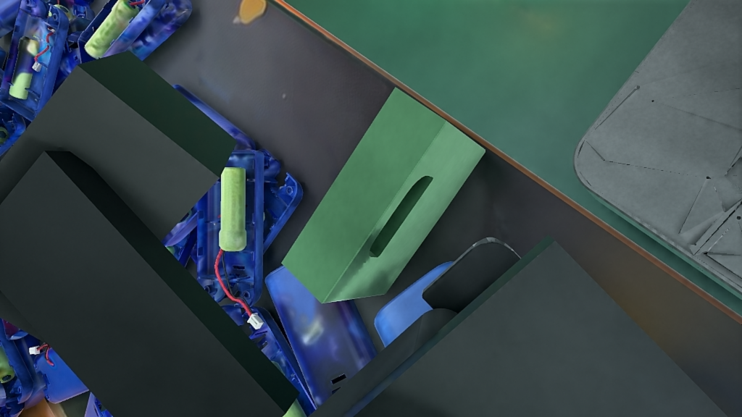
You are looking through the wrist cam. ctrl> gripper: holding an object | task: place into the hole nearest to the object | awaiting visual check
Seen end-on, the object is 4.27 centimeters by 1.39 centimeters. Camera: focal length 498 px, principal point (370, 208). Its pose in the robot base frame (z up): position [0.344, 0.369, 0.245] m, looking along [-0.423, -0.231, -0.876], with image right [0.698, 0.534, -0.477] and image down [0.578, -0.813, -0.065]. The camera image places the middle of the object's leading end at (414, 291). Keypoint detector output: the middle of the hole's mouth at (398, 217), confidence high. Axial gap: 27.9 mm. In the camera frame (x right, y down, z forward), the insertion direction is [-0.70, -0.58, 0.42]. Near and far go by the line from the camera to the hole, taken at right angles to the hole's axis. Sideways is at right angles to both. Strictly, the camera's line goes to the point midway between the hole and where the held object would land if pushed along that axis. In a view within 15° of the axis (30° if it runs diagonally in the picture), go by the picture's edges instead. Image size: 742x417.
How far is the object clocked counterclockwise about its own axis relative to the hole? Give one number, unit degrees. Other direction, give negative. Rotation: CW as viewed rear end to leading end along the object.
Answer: -15.9

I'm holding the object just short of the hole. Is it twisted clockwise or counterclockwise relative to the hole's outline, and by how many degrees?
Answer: Clockwise, 15.9 degrees.
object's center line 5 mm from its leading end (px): (419, 300)

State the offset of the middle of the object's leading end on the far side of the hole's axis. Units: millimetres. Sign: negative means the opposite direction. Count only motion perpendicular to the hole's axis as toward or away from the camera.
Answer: -4.8

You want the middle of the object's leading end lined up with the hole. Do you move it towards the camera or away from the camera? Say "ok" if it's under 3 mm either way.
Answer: away

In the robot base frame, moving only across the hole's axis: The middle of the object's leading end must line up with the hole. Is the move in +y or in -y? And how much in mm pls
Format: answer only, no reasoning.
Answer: +y, 17.2 mm

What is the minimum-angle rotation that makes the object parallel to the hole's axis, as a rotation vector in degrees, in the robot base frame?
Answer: [0, 26, 7]

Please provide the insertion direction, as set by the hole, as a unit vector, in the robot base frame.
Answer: [-1.00, 0.00, 0.00]

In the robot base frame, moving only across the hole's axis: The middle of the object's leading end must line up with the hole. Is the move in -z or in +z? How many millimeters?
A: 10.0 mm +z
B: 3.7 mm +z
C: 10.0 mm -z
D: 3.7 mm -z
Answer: C
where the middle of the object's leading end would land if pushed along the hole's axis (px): (366, 248)

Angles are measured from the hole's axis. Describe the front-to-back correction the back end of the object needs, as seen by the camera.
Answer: Leaning away from the camera

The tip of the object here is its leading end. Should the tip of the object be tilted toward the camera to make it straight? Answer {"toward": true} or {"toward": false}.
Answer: {"toward": true}
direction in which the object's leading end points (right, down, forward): [-0.36, -0.58, 0.73]
